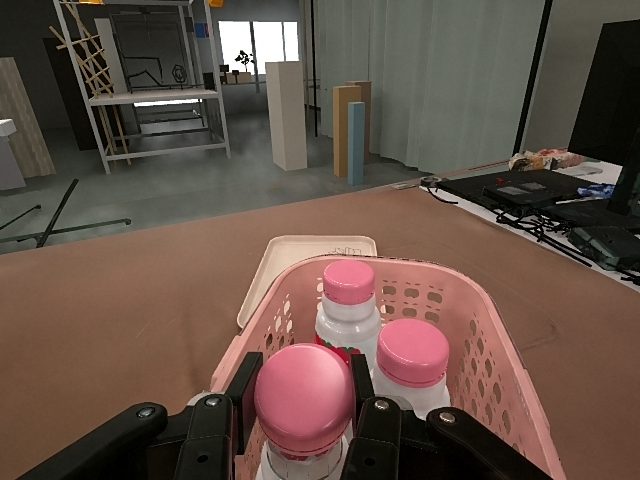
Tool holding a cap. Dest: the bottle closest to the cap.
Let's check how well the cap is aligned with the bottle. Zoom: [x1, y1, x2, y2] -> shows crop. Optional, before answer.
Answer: [210, 280, 410, 480]
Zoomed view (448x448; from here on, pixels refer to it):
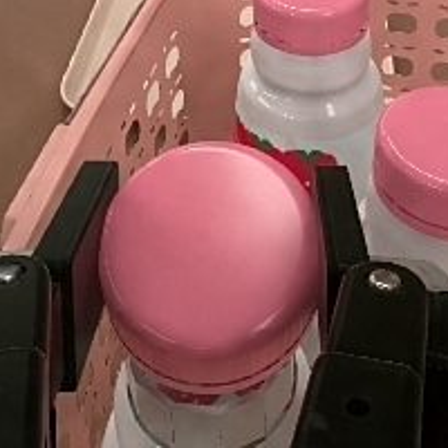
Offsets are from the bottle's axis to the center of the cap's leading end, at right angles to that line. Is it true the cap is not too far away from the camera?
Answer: Yes
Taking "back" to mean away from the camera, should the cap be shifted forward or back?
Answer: back
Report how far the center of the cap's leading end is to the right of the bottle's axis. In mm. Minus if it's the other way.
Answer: 1.5
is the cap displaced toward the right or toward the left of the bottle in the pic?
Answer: toward the right
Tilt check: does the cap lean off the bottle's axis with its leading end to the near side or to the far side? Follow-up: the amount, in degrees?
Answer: far side, 14 degrees
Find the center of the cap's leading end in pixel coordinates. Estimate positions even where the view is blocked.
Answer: (213, 276)
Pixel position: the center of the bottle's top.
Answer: (208, 326)
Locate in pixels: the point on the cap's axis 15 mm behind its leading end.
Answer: (210, 236)
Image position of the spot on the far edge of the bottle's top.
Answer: (203, 255)
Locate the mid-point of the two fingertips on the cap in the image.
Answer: (216, 207)
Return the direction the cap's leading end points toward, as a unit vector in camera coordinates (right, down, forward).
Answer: [0.01, 0.76, 0.65]
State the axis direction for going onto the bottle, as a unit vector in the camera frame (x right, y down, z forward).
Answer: [0.03, 0.89, 0.45]
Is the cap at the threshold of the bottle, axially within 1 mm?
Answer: no
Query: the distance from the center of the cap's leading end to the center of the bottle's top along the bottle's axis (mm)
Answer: 16.5 mm
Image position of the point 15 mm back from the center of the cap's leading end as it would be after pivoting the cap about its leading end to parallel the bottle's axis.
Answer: (209, 219)
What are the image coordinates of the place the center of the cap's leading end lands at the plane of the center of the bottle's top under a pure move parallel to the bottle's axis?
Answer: (217, 333)
